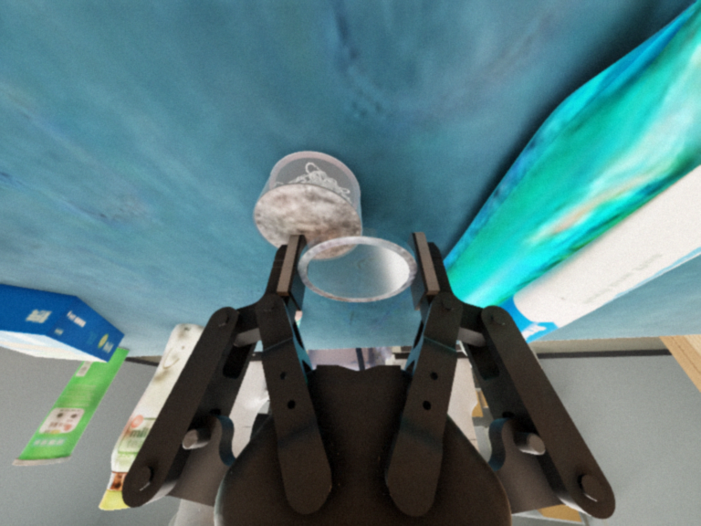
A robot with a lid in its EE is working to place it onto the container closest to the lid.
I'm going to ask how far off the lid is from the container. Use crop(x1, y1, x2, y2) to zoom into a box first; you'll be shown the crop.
crop(90, 50, 430, 390)
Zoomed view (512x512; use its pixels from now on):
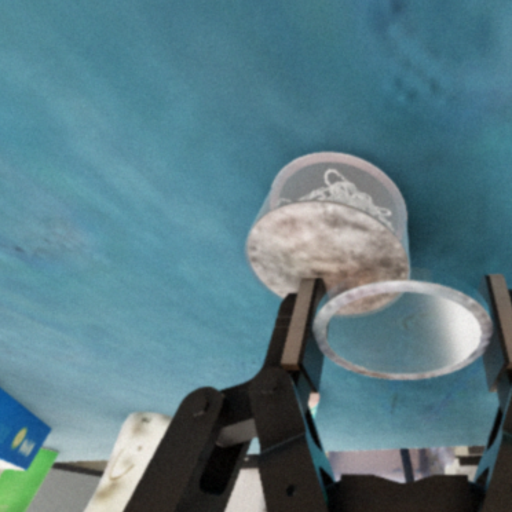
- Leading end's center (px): (402, 327)
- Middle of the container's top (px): (330, 269)
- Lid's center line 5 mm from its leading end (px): (402, 339)
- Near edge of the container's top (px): (327, 199)
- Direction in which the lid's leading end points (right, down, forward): [0.02, -0.82, 0.58]
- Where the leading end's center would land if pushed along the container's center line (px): (402, 287)
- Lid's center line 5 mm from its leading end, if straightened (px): (402, 339)

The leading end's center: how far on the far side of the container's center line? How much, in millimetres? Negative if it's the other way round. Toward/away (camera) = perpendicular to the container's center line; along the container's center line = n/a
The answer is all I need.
6

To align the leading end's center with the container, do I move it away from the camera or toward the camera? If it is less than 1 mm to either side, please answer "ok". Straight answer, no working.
Toward

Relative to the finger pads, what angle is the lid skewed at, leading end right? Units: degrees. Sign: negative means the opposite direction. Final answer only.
0.7
